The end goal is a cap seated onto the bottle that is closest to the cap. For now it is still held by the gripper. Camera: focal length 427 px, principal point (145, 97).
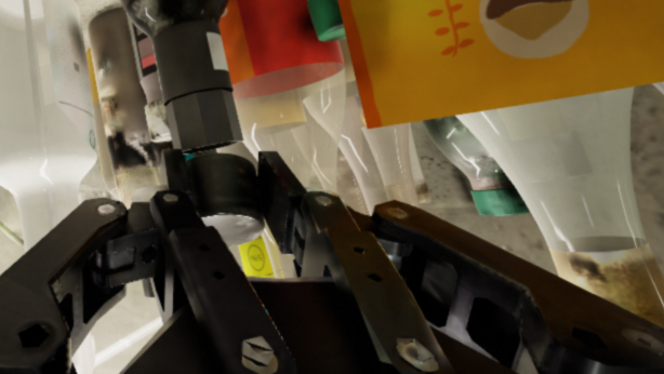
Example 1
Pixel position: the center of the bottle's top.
(208, 147)
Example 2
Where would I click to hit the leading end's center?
(214, 174)
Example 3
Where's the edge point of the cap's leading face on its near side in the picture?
(211, 152)
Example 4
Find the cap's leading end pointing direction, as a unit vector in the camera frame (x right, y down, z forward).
[-0.01, -0.77, 0.64]
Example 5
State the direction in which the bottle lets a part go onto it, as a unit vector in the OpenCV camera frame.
[-0.19, -0.96, 0.22]
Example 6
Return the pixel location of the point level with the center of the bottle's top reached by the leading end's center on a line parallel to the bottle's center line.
(208, 148)
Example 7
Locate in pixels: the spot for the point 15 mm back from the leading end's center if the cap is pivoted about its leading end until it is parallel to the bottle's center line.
(222, 211)
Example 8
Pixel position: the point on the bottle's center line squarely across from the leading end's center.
(214, 174)
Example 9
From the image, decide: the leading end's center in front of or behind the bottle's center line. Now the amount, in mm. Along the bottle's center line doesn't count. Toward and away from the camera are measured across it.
Unclear from this view: somewhere between 3 mm in front and 20 mm behind. A closer look or another angle would help.
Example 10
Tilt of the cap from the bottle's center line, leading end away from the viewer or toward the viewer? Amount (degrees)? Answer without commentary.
28° away
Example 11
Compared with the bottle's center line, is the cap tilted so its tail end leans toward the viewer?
yes
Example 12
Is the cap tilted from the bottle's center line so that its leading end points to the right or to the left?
right
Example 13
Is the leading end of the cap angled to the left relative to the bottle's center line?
no
